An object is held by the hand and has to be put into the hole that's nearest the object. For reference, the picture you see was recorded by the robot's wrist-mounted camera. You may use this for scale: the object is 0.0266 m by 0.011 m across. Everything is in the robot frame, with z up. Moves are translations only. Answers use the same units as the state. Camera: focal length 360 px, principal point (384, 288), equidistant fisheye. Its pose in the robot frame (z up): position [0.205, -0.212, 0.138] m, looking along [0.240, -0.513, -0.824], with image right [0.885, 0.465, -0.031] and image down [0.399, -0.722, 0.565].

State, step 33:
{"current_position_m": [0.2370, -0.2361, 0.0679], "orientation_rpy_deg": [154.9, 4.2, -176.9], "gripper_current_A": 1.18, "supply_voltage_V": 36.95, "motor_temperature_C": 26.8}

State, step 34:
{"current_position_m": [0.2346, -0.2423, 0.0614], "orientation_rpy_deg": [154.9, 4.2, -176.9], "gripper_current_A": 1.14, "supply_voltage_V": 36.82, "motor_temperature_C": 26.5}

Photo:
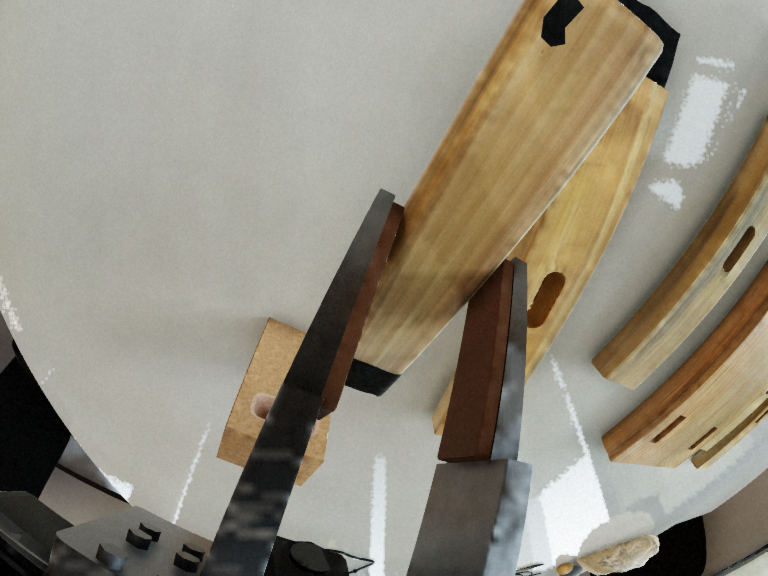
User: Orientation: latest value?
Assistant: [154.9, 4.2, -176.9]
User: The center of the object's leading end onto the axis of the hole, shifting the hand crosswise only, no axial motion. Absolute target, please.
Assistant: [0.2198, -0.2423, 0.0638]
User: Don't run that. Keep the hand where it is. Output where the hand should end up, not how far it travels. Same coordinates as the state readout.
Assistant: [0.2346, -0.2423, 0.0614]
